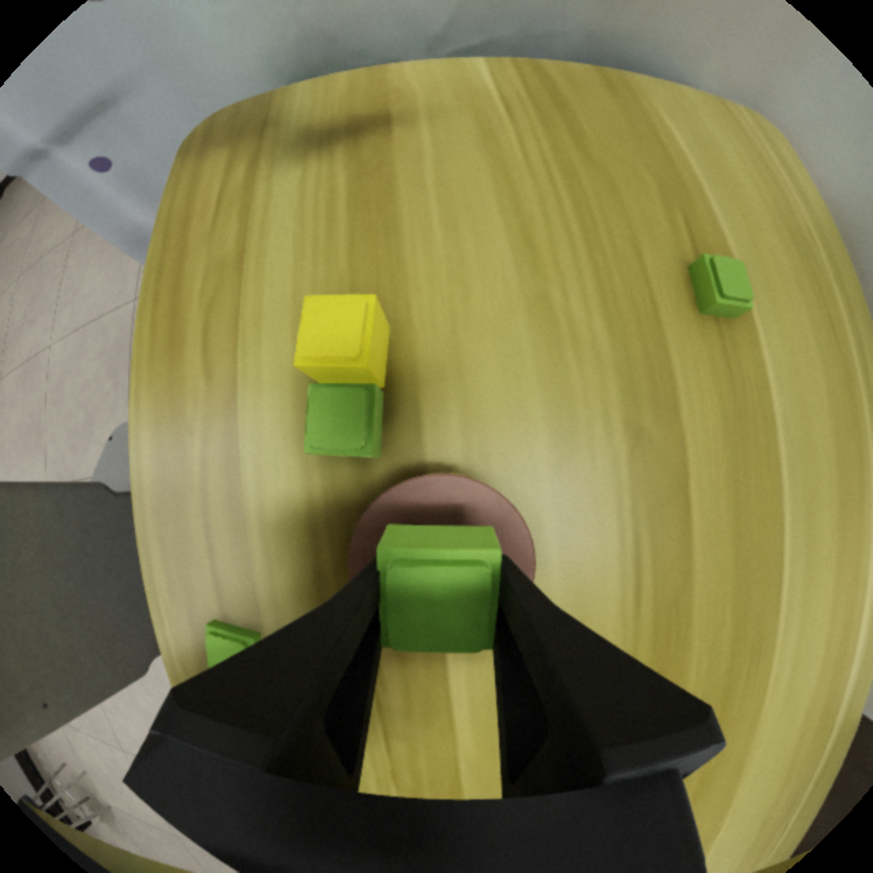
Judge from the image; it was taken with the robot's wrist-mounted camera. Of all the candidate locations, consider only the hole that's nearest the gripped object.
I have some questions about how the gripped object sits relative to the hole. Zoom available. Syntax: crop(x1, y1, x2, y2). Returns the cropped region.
crop(320, 460, 520, 660)
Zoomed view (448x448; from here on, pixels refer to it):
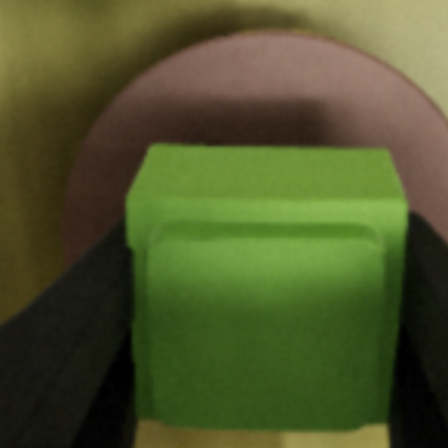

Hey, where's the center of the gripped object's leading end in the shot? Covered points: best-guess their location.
[267, 253]

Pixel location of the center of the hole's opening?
[272, 243]

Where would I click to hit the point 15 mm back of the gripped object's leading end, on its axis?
[265, 305]

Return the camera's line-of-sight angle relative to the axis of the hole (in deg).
15

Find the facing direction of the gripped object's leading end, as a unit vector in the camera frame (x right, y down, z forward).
[0.03, -0.09, 1.00]

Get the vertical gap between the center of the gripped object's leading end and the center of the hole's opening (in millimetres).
27.2

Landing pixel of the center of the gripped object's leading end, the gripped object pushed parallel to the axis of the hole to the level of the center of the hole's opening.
[272, 211]

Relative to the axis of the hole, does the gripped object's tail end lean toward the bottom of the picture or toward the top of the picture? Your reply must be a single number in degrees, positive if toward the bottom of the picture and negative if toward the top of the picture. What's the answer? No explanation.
10

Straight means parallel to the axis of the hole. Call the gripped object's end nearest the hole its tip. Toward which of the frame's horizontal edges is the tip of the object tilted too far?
Toward the top edge

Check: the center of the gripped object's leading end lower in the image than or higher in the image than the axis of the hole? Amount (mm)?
5.8 mm higher
